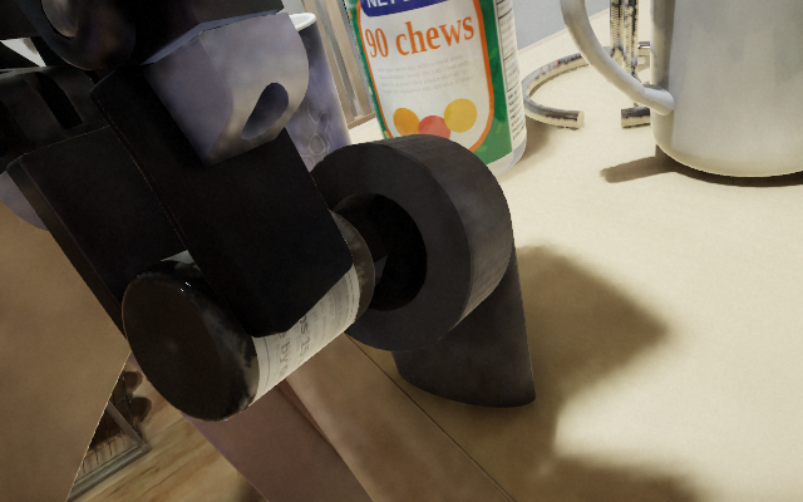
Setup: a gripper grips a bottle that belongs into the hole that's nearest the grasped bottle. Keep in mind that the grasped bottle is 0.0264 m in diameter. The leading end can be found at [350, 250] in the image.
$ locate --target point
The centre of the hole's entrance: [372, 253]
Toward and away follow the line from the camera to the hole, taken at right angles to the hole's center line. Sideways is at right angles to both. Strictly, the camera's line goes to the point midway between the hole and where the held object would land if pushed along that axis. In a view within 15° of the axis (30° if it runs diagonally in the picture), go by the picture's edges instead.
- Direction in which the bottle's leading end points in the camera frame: [0.49, -0.33, 0.81]
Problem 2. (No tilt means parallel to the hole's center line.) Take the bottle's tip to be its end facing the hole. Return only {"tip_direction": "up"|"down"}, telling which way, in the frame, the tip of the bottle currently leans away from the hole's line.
{"tip_direction": "up"}
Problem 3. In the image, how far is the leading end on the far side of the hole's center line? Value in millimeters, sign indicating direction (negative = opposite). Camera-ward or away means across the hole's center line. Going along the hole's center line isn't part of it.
2.2
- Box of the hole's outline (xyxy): [324, 192, 426, 310]
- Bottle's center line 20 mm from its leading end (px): [290, 284]
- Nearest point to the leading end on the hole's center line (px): [362, 257]
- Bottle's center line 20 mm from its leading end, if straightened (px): [288, 278]
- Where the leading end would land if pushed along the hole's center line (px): [360, 245]
